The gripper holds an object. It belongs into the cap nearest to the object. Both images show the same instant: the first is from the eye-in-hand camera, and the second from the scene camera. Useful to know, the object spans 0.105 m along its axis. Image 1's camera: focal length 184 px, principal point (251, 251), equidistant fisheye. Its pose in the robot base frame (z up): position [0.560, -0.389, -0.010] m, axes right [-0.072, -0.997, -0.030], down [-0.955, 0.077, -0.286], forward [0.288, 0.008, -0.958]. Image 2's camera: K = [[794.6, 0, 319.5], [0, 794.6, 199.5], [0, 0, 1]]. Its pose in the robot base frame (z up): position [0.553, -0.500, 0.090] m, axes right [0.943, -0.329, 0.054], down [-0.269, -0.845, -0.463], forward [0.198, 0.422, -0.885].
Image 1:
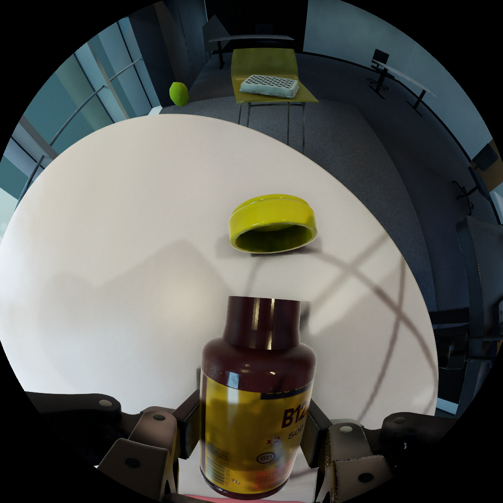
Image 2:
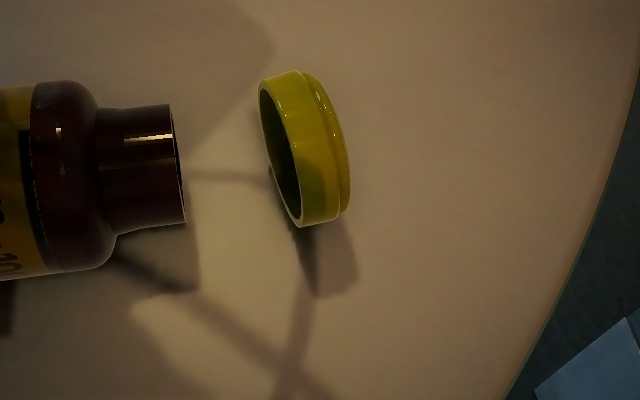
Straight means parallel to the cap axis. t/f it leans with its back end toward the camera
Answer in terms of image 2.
false
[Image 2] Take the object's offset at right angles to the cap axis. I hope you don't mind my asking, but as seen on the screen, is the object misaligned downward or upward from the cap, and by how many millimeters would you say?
Upward, 5 mm
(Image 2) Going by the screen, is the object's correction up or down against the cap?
The correction is down on the screen.
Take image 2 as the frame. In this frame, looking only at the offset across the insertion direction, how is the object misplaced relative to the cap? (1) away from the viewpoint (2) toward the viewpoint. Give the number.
1
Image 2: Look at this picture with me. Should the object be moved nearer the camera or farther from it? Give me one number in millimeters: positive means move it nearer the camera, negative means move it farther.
+5 mm
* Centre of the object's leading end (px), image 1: (264, 299)
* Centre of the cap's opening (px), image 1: (274, 240)
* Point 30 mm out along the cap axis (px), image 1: (281, 308)
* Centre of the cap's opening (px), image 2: (279, 154)
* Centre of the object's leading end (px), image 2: (177, 163)
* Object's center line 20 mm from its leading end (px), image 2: (99, 172)
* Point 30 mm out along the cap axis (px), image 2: (166, 185)
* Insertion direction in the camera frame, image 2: [0.94, -0.27, 0.20]
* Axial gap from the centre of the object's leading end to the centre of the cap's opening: 26 mm
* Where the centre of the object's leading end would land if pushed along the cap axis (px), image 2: (271, 138)
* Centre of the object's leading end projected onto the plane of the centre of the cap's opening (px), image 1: (259, 243)
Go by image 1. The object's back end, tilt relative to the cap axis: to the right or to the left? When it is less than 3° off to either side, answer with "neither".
Left
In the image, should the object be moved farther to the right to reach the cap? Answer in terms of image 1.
Yes
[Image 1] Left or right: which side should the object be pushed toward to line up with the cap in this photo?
right
